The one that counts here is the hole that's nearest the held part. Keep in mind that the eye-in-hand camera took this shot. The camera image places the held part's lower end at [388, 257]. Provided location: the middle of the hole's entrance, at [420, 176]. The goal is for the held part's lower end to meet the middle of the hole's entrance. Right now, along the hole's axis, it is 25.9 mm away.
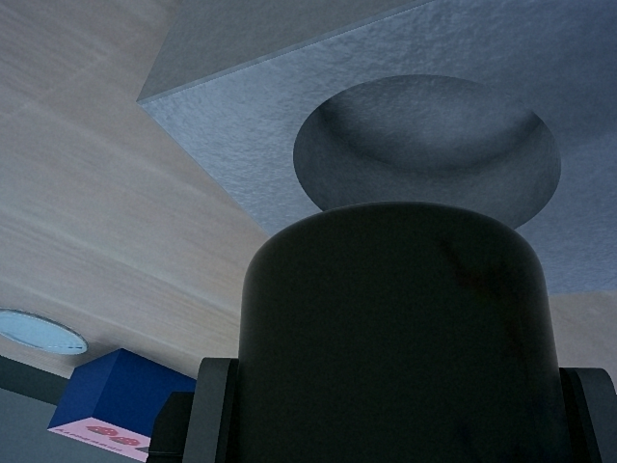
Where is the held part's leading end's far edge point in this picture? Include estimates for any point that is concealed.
[384, 300]
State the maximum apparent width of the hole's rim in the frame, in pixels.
268 px
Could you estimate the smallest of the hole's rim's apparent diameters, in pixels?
172 px
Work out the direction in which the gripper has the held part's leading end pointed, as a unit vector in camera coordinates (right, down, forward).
[0.02, -0.90, 0.44]
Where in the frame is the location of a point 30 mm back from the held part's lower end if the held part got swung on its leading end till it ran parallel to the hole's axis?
[371, 404]
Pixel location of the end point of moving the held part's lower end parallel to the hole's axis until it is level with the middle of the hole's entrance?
[400, 159]
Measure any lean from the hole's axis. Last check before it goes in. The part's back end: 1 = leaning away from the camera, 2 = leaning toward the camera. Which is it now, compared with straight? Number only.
1
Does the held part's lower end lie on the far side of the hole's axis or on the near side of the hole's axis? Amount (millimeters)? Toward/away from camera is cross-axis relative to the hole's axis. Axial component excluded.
Near side, 5.3 mm
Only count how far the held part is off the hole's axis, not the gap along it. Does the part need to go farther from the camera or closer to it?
Farther from the camera, by 5.3 mm.
